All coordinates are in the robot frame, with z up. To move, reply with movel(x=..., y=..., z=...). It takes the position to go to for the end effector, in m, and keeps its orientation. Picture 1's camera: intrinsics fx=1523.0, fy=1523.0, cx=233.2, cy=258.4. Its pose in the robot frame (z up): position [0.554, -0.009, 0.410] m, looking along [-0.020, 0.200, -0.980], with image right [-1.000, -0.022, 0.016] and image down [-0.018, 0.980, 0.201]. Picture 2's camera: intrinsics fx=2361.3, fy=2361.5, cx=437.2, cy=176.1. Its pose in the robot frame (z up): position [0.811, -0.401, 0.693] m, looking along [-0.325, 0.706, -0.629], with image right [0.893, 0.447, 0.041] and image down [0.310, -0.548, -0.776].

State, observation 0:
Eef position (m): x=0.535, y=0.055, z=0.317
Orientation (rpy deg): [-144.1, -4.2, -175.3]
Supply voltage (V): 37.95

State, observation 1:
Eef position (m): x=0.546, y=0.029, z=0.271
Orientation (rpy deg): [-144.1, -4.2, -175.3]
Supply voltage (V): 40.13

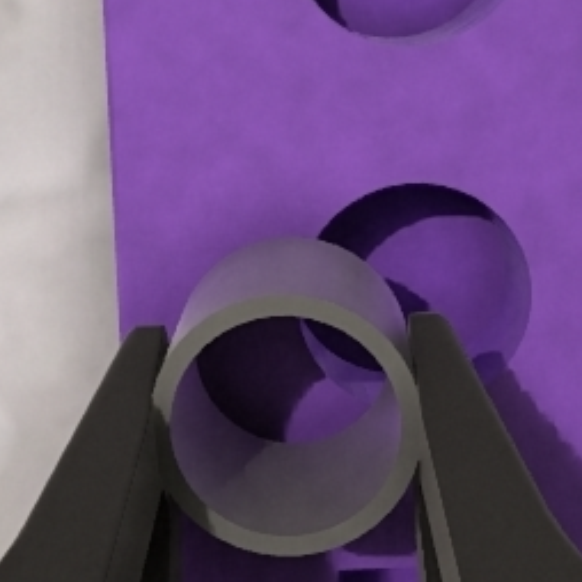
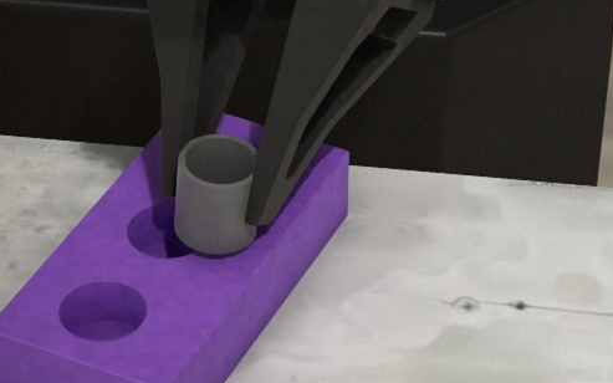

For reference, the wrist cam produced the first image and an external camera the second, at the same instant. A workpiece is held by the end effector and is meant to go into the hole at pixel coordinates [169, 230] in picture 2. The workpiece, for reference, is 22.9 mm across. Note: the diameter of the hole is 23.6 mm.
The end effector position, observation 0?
x=0.535, y=0.055, z=0.317
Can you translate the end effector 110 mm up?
movel(x=0.546, y=0.029, z=0.381)
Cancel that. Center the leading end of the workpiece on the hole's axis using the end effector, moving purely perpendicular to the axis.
movel(x=0.534, y=0.024, z=0.271)
